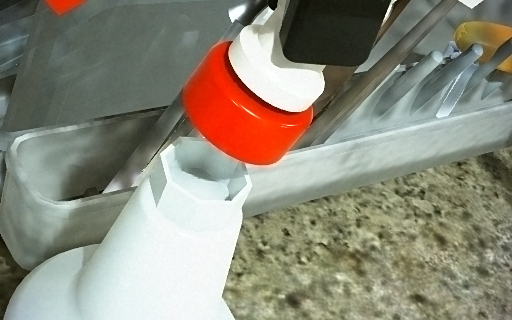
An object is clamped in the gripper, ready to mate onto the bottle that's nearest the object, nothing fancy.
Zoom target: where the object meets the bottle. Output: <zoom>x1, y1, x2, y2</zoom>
<zoom>120, 20, 340, 240</zoom>
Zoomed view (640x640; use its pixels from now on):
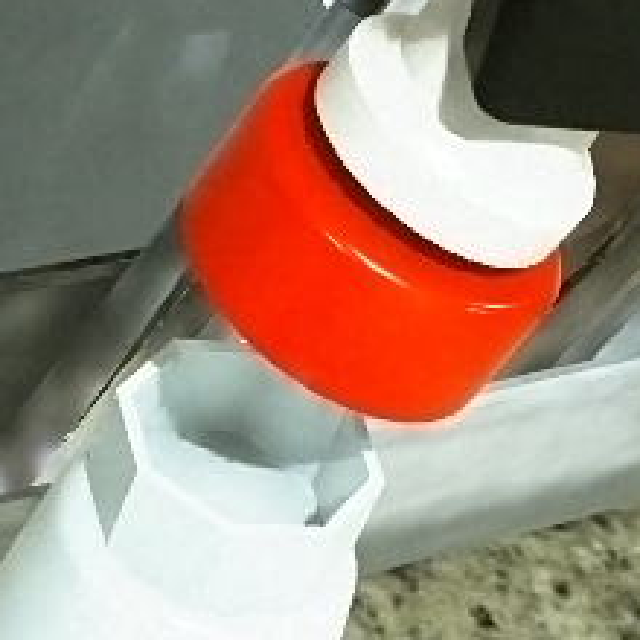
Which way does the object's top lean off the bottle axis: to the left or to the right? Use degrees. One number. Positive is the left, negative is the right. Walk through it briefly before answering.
Leading end at [336, 286]
20 mm back along its center line: [452, 138]
If it were straight, that would be at [409, 126]
The difference has a component of 44.1 px to the right
At about 11.25 px/mm, that's 44.1 / 11.25 = 3.9 mm
Its top leans asin(3.9 / 20) = 11° that way, so its leading end points to the left
Answer: -11
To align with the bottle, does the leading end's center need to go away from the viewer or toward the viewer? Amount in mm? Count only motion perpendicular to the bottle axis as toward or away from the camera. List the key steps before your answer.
Leading end at [336, 286], bottle at [251, 435]
Gap along the axis ≈ 20.3 mm
Pushed straight on, it lands at [269, 434]
Its miss has a component of 8.9 px away from the viewer
Scale that way ≈ 6.87 px/mm
Offset = 8.9 / 6.87 = 1.3 mm
Answer: toward, 1.3 mm
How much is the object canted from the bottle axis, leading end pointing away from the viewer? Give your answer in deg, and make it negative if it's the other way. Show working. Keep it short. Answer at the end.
If it were straight, the object would be seen about 51° from end-on
It's seen about 57° from end-on
Its top leans 57 - 51 = 6° away from the viewer, so its leading end points toward the viewer
Answer: -6
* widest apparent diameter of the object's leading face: 354 px
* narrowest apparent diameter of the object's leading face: 190 px
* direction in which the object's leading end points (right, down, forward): [-0.53, 0.64, 0.56]
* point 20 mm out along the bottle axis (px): [317, 290]
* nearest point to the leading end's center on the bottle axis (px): [318, 288]
